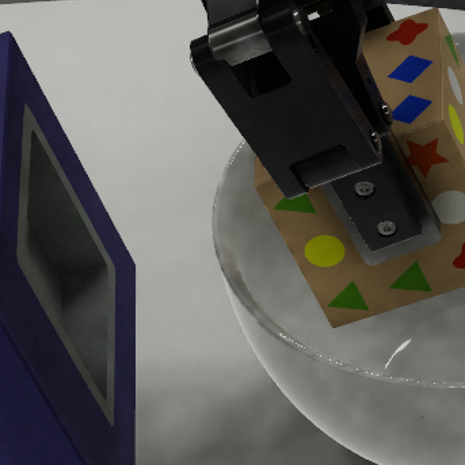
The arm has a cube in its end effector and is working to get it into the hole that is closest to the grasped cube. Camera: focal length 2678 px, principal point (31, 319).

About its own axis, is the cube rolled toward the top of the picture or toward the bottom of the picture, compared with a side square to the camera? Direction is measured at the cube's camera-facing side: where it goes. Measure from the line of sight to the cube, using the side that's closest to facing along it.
Down

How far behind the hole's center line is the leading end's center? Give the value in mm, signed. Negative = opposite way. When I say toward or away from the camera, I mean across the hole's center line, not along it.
-0.4

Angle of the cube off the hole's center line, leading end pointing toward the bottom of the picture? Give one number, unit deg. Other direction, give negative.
2

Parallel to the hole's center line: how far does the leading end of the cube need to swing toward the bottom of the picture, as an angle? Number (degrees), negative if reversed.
-2

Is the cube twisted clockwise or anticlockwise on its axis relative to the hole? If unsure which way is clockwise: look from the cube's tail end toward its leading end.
Clockwise

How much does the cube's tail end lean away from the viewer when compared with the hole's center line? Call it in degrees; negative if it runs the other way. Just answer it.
-2
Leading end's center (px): (290, 200)
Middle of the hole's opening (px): (68, 264)
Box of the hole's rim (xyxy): [25, 125, 108, 404]
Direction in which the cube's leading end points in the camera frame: [-0.89, 0.30, 0.33]
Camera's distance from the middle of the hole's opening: 75.6 cm
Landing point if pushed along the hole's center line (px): (68, 265)
